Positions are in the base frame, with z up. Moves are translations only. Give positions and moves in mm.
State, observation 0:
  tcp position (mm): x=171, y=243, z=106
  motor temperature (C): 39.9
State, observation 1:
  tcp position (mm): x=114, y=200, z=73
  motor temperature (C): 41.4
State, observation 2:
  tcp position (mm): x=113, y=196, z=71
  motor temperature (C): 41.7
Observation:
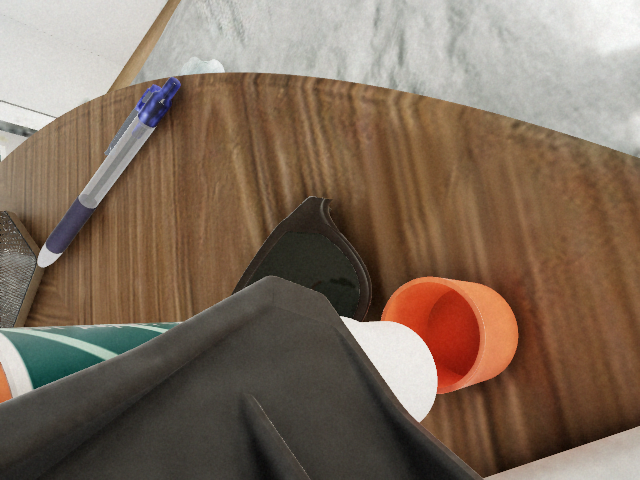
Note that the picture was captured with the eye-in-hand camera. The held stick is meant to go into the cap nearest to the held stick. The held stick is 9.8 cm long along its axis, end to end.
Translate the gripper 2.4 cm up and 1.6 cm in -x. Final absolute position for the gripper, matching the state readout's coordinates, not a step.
x=97, y=196, z=95
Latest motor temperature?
41.7 C
